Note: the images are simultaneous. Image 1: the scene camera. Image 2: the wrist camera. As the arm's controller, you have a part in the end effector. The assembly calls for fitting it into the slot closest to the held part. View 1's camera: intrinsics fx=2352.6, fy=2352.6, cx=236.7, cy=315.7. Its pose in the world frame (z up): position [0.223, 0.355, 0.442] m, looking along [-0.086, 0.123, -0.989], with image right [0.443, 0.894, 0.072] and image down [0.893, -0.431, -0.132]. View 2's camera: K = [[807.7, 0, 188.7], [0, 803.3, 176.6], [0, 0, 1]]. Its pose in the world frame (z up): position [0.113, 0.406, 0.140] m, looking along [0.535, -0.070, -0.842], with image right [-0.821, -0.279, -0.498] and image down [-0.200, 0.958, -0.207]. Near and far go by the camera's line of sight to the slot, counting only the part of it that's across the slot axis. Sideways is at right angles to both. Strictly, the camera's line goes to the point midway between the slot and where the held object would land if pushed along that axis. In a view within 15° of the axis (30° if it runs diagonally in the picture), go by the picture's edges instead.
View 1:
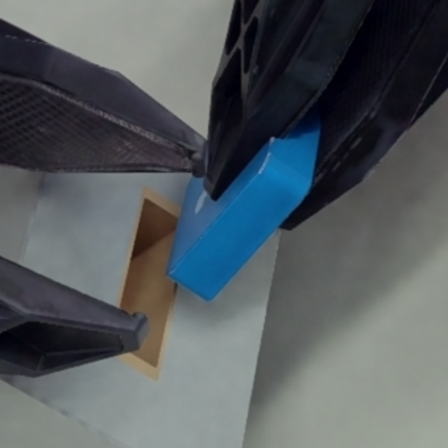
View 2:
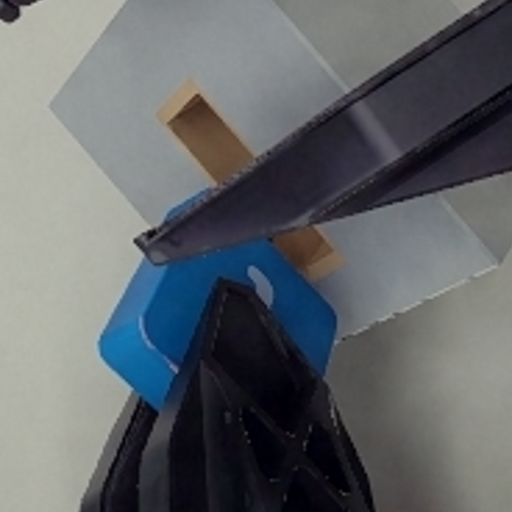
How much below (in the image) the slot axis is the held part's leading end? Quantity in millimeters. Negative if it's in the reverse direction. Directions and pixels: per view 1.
-1.4
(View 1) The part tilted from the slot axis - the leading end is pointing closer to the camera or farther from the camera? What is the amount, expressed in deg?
closer, 9 degrees
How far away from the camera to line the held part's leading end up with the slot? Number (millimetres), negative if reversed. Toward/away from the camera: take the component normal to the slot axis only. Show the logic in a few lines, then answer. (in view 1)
View 1: leading end at (196, 242), slot at (150, 281)
View 2: leading end at (257, 259), slot at (247, 185)
Let g be the gap along the axis, d the offset away from view 1's camera, and s the offset downward in view 1
s ≈ -1.4 mm
In view 1 it looks 10.8 mm out along the axis: 0.72 g + 0.7 d = 10.8
In view 2 it looks 10.0 mm across the axis (down is positive): 0.79 d - 0.61 s = 10.0
Solving: g = 3.7 mm, d = 11.6 mm
=> -11.6
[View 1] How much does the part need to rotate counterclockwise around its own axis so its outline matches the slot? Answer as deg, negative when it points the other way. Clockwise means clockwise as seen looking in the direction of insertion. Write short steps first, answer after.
Across its leading end, its midline runs from (175, 229) to (217, 255)
Matched to the slot, that would run from (175, 231) to (217, 253)
So it's rolled about 9° clockwise
=> 9
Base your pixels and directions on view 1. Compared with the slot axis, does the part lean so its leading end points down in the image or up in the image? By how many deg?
down, 13 degrees
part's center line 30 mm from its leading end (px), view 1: (291, 133)
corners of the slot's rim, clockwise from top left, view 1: (144, 196), (187, 223), (156, 368), (111, 341)
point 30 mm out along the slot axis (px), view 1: (256, 212)
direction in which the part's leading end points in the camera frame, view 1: [-0.57, 0.61, 0.55]
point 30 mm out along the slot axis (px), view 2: (134, 288)
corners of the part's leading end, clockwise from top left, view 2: (173, 204), (213, 180), (340, 314), (297, 330)
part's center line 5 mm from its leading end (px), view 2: (249, 280)
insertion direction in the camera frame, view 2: [0.56, -0.46, 0.69]
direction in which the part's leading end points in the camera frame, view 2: [0.32, -0.59, 0.74]
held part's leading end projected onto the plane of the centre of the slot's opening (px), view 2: (269, 247)
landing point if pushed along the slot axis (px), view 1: (183, 251)
